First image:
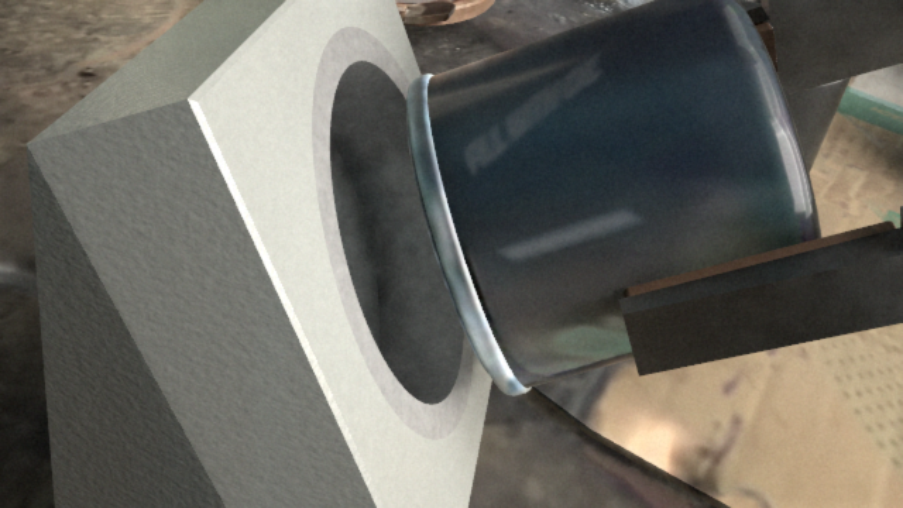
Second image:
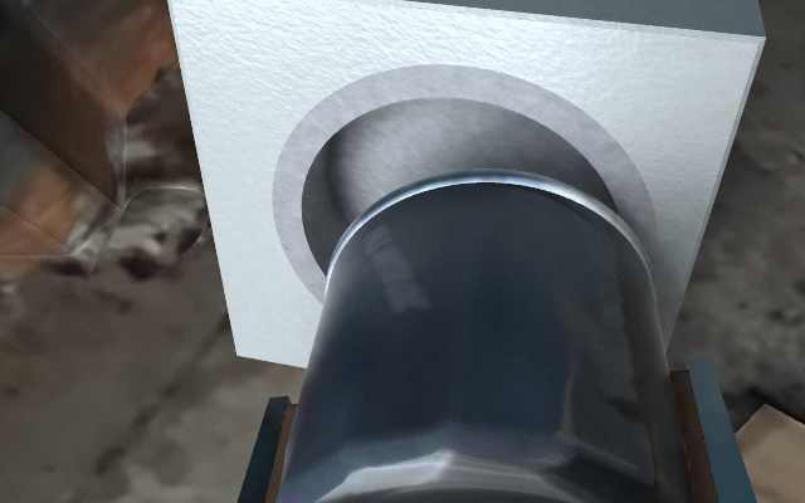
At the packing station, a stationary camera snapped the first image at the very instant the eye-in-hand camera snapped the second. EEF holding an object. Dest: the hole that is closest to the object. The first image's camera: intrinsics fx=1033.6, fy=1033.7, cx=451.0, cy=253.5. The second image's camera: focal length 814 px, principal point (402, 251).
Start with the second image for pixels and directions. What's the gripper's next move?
Tilt the object's rear end 7 degrees to the left and 3 degrees further from the camera, pivoting on its leading end. Move the object 9.5 mm to the left and 7.2 mm nearer to the camera. Then push it straight in.
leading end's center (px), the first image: (459, 238)
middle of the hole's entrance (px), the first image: (405, 231)
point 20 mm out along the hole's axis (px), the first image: (502, 209)
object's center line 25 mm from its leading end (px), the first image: (576, 202)
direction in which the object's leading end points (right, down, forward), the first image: [-0.94, 0.29, 0.18]
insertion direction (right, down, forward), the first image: [-0.94, 0.20, 0.28]
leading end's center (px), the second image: (487, 298)
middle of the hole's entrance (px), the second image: (455, 240)
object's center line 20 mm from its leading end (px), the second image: (485, 368)
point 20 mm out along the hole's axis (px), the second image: (437, 304)
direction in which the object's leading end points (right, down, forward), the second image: [0.10, -0.63, 0.77]
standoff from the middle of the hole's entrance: 7.3 mm
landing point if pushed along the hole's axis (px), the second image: (492, 275)
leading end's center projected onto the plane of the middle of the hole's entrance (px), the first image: (426, 246)
